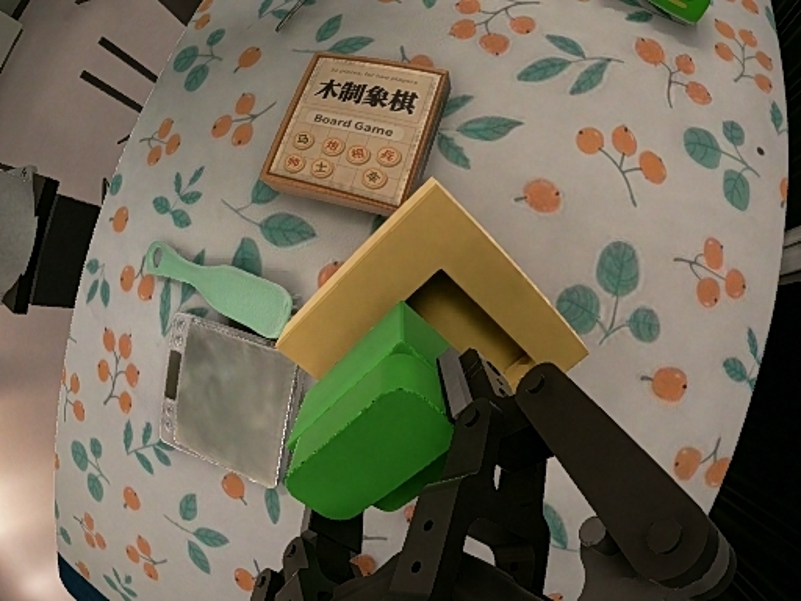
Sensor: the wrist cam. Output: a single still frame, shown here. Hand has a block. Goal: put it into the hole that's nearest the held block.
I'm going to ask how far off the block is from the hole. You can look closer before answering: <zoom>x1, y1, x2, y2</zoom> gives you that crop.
<zoom>230, 120, 640, 530</zoom>
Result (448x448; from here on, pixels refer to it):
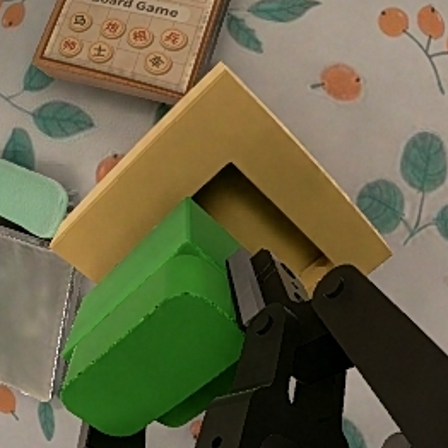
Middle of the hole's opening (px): (226, 268)
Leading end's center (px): (190, 299)
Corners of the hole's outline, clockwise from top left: (112, 268), (230, 160), (336, 266), (223, 349)
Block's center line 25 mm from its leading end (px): (190, 336)
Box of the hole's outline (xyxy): [112, 160, 336, 349]
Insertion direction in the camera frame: [0.01, -0.43, 0.90]
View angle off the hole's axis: 35°
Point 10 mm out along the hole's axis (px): (228, 283)
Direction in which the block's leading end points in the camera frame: [0.00, -0.32, 0.95]
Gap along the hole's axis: 9.5 mm
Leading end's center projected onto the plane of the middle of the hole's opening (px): (190, 285)
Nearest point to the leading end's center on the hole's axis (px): (228, 282)
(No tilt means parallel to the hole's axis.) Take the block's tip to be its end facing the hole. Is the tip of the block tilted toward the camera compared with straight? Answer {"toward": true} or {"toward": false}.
{"toward": false}
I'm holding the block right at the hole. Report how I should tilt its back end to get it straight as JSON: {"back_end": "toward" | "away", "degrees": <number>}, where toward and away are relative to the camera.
{"back_end": "away", "degrees": 7}
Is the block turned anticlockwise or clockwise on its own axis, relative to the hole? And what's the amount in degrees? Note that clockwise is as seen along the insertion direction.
1° anticlockwise
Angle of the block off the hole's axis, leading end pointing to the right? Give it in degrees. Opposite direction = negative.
-1
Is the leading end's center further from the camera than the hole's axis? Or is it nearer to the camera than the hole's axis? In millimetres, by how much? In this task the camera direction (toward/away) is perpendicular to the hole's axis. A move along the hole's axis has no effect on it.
7.3 mm further
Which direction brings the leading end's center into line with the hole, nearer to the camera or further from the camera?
Nearer
